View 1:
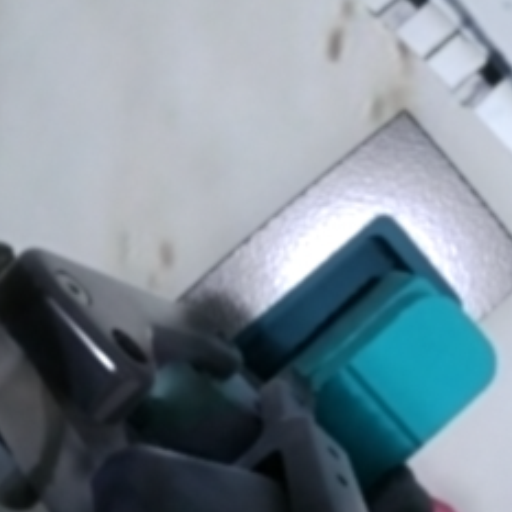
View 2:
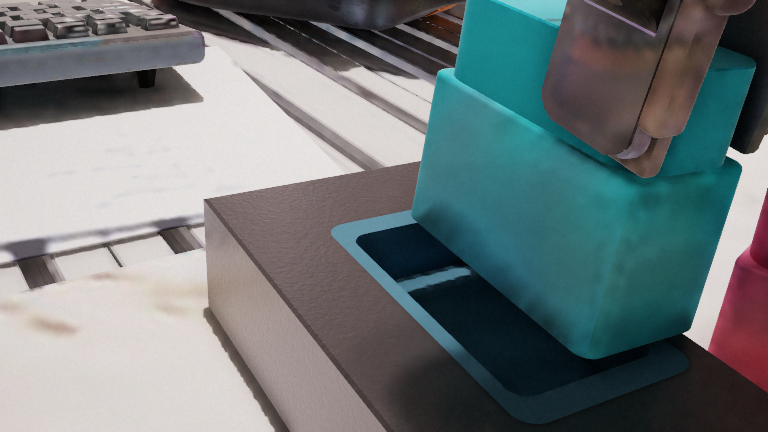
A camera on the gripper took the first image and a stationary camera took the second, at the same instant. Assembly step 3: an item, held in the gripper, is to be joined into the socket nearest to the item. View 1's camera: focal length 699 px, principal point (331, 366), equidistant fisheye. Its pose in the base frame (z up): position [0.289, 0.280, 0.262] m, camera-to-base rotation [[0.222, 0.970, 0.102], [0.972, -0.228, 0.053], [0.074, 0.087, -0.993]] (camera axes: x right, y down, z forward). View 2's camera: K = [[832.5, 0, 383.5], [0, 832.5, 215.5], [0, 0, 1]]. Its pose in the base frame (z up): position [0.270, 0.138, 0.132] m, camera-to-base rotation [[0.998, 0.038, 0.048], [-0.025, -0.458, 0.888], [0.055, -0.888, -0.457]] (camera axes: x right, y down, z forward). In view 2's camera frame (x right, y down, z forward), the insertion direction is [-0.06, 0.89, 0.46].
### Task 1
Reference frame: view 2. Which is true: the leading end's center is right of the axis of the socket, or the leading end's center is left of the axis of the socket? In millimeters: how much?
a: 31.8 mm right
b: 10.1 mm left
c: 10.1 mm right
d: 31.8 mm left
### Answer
c
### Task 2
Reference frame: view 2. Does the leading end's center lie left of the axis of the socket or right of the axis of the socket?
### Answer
Right
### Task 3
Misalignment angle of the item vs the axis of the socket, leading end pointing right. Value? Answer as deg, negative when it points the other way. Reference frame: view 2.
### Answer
-4
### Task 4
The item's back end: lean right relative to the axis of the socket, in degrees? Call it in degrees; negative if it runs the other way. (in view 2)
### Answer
4
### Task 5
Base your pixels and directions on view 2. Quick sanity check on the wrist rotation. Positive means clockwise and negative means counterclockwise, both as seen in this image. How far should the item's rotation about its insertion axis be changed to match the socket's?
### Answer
2°
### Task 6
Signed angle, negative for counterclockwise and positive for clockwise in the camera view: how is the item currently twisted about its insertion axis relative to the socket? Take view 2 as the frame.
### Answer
-2°
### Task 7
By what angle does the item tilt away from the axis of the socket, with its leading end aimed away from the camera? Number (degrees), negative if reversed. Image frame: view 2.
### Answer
-1
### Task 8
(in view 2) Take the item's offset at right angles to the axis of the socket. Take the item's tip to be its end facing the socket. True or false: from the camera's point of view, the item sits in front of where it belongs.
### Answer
False
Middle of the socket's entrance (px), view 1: (335, 338)
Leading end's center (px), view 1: (355, 370)
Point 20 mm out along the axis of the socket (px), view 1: (340, 341)
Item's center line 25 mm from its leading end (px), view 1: (366, 384)
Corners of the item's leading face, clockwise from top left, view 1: (247, 400), (396, 265), (460, 340), (315, 470)
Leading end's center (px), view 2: (539, 266)
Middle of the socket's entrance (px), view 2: (490, 288)
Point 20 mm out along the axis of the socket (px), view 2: (501, 209)
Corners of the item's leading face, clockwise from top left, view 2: (404, 212), (507, 196), (698, 329), (584, 364)
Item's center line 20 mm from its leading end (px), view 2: (559, 186)
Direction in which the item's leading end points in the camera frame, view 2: [-0.13, 0.89, 0.45]
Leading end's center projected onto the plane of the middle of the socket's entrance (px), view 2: (537, 281)
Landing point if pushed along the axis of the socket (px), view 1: (353, 368)
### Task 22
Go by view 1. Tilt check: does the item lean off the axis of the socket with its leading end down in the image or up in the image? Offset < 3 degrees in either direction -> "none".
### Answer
Up
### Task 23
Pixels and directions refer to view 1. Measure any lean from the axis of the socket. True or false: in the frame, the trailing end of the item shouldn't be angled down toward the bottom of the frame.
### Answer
True
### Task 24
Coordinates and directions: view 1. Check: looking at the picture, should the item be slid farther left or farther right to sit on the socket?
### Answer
Farther left
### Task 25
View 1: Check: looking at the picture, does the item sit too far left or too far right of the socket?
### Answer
Too far right
